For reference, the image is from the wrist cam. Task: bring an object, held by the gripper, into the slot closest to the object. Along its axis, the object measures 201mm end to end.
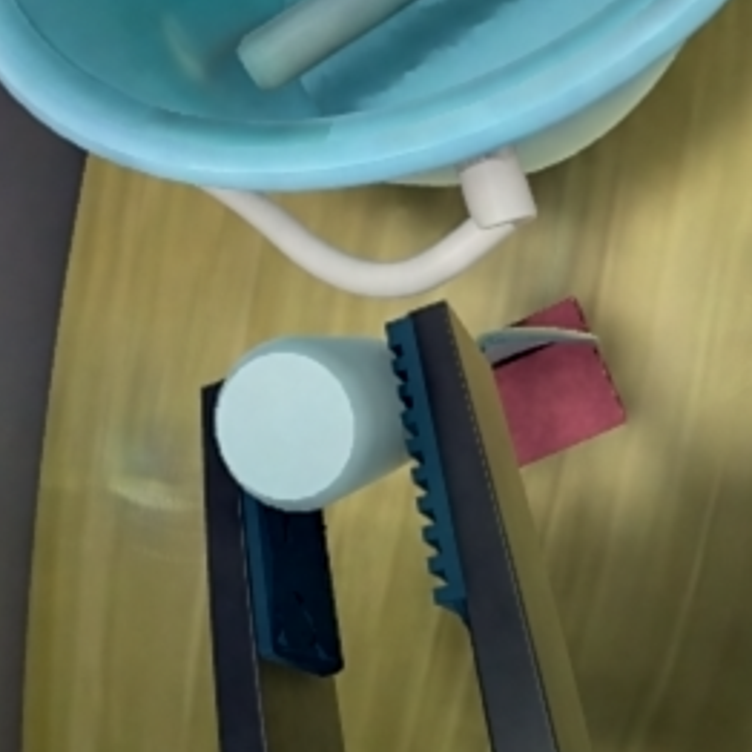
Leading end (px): (500, 357)

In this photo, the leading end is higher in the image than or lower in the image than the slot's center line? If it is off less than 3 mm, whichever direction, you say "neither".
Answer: neither
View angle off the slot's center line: 9°
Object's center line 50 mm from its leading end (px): (475, 359)
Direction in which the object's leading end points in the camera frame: [0.28, 0.00, 0.96]
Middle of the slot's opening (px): (496, 359)

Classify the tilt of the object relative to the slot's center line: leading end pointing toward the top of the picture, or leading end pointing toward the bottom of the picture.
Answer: Down

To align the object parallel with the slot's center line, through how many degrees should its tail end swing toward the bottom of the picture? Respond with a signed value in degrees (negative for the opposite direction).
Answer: 2
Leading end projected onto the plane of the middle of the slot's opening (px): (500, 357)
